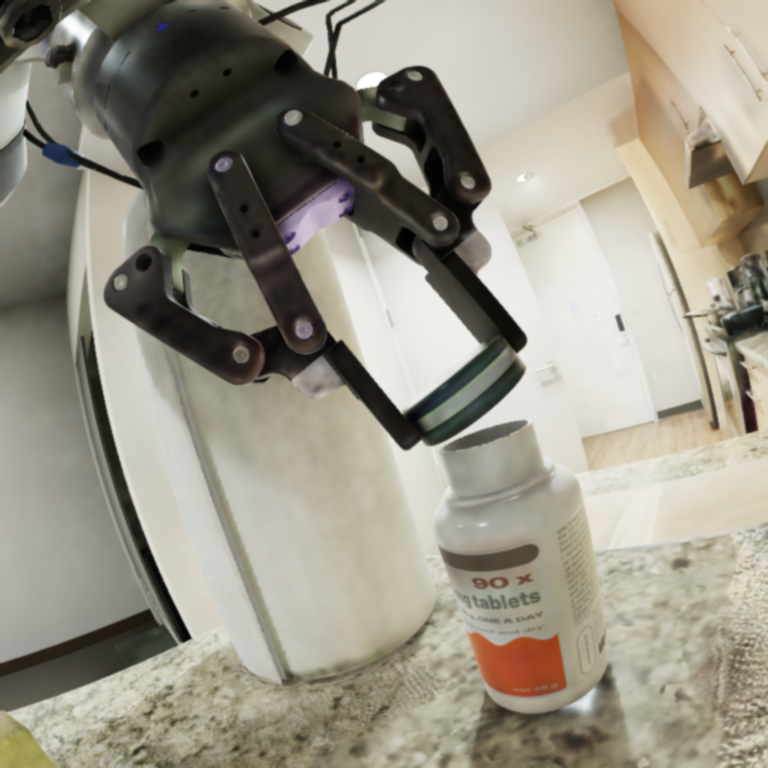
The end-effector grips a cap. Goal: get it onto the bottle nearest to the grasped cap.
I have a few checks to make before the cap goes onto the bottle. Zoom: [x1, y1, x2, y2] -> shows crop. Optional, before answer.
[380, 290, 580, 490]
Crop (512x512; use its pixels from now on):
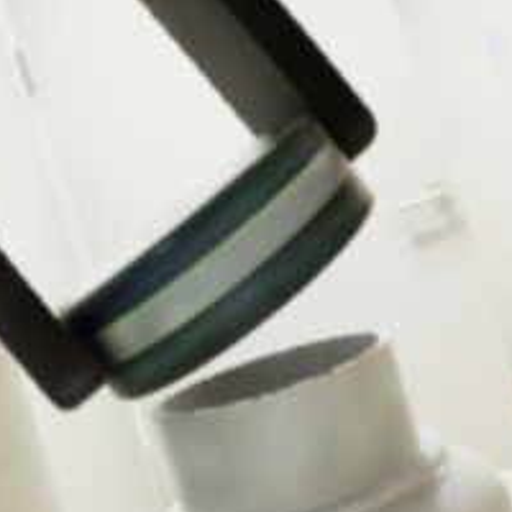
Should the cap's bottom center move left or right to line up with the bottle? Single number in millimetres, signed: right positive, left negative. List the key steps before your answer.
Bottom at x=245, y=296, bottle at x=269, y=371
Gap along the axis ≈ 10.1 mm
Pushed straight on, it lands at x=270, y=373
Its miss has a component of 0.6 px right
Scale that way ≈ 7.99 px/mm
Offset = 0.6 / 7.99 = 0.1 mm
Answer: -0.1
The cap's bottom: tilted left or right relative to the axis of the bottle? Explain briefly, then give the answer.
Bottom at x=245, y=296
10 mm back along its center line: x=195, y=233
If it were straight, that would be at x=220, y=219
The difference has a component of 27.5 px left
At about 8.13 px/mm, that's 27.5 / 8.13 = 3.4 mm
Its top leans asin(3.4 / 10) = 20° that way, so its bottom points right
Answer: Right
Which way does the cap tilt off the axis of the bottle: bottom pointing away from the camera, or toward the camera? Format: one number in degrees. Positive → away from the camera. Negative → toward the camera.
6
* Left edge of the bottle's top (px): x=149, y=409
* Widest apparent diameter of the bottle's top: 252 px
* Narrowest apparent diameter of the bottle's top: 40 px
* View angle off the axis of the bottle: 81 degrees
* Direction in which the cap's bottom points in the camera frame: [0.63, 0.78, -0.02]
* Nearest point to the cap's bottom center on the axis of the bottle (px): x=244, y=295
